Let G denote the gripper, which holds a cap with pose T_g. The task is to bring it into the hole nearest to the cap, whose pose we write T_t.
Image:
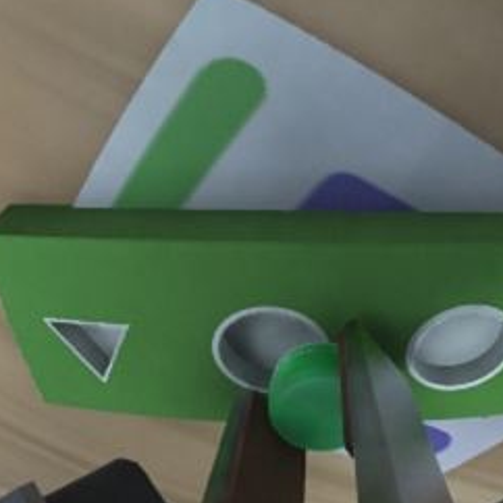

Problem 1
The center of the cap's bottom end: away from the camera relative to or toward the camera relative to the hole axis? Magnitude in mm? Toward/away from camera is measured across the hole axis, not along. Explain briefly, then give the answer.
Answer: Leading end at (321, 383), hole at (271, 353)
Gap along the axis ≈ 3.4 mm
Pushed straight in, it lands at (321, 375)
Its miss has a component of 19.2 px away from the camera
Scale that way ≈ 2.4 px/mm
Offset = 19.2 / 2.4 = 8.0 mm
So: 8.0 mm away
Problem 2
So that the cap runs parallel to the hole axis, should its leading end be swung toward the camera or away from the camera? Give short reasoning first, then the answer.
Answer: If it were straight, the cap would be seen about 47° from end-on
It's seen about 36° from end-on
Its tail end leans 47 - 36 = 11° toward the camera, so its leading end points away from the camera
So: toward
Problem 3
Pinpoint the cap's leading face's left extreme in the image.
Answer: (271, 380)
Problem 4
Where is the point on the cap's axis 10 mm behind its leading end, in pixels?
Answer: (322, 404)
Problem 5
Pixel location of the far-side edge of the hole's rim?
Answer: (271, 389)
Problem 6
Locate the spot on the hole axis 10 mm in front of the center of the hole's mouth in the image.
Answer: (269, 378)
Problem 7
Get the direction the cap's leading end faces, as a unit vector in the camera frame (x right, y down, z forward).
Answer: [-0.06, -0.28, 0.96]
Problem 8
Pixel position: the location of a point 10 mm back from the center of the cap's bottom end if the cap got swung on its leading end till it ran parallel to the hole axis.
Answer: (322, 408)
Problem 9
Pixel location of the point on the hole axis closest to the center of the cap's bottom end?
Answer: (270, 361)
